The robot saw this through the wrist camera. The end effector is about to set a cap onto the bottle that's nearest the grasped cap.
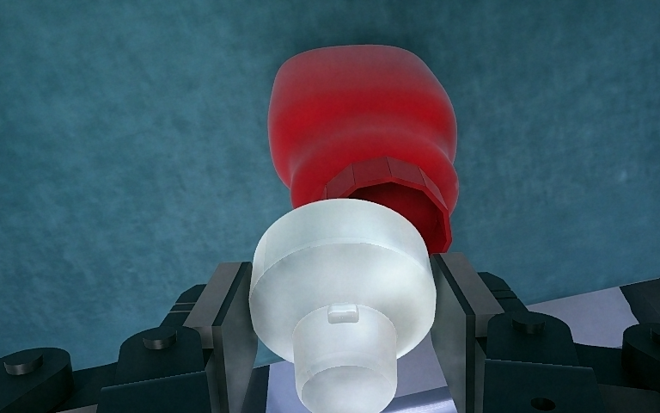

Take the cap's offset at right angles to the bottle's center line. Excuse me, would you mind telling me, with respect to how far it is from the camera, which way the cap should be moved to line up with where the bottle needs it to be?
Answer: Farther from the camera
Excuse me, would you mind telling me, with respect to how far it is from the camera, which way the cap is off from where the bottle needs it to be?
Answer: Too near the camera
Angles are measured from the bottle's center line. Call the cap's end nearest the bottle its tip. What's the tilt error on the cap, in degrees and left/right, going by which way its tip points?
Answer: 2.1° right
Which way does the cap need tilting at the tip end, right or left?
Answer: Left
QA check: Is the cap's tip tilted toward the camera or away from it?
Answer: The tip is tilted 9.5° toward the camera.
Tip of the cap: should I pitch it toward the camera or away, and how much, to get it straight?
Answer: Away, 9.5°
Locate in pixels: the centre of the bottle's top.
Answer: (384, 238)
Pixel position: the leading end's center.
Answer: (340, 267)
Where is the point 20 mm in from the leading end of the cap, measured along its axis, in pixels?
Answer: (343, 332)
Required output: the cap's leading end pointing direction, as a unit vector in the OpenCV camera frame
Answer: [-0.02, -0.60, 0.80]
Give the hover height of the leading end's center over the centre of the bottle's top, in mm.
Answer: 15
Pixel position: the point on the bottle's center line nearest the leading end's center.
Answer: (391, 270)
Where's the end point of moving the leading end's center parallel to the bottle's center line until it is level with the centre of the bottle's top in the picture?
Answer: (338, 235)
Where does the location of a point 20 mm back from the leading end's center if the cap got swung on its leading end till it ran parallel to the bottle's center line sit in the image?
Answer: (345, 320)
